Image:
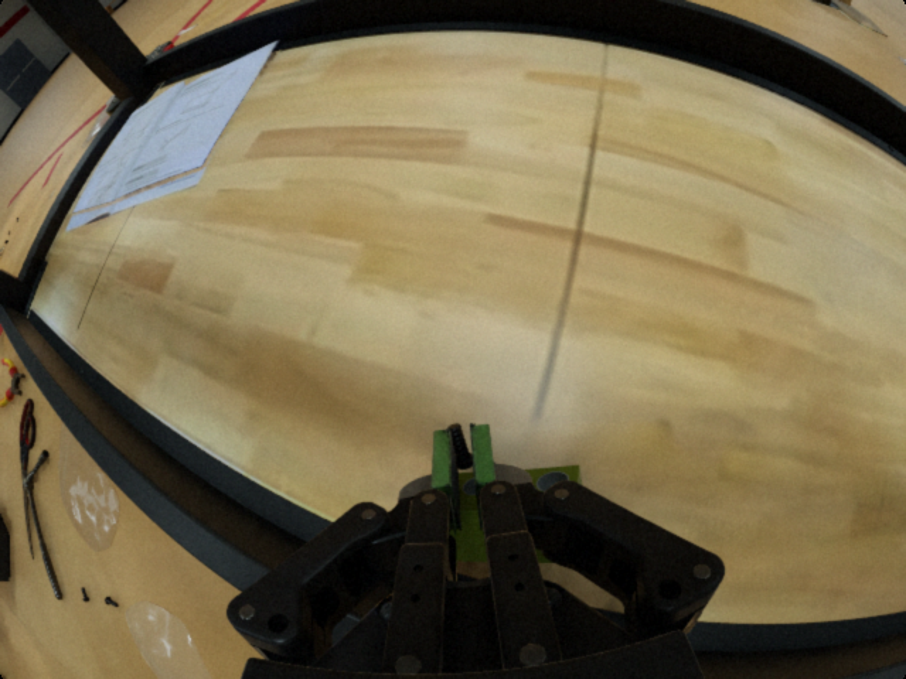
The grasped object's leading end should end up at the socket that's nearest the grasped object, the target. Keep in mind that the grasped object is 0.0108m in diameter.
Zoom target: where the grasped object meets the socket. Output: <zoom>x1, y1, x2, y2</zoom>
<zoom>430, 370, 580, 520</zoom>
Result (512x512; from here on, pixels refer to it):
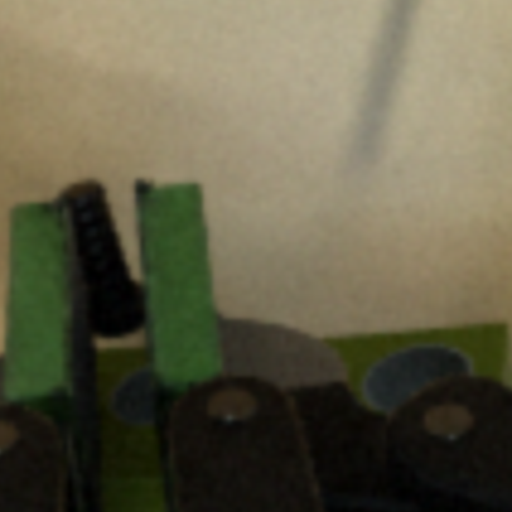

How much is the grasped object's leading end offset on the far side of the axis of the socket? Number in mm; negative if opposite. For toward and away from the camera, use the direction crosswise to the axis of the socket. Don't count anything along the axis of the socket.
0.5

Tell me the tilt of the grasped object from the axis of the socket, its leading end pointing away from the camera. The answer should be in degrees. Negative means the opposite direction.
-5.1

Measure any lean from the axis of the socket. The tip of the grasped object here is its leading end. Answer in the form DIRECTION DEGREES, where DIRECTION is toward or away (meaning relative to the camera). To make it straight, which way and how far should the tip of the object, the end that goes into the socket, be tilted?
away 5.1

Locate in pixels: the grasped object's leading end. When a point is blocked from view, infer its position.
(123, 327)

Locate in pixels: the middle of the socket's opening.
(161, 391)

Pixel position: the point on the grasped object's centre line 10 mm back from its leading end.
(101, 257)

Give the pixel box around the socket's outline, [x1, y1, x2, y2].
[113, 362, 209, 422]

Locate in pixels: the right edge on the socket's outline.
(209, 376)

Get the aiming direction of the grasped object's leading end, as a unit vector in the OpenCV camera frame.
[0.28, 0.95, 0.14]

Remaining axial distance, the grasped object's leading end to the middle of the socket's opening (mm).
10.9 mm

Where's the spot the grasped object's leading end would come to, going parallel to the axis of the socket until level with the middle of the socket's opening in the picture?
(144, 394)

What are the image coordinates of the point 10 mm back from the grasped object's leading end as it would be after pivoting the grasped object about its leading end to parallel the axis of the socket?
(102, 260)
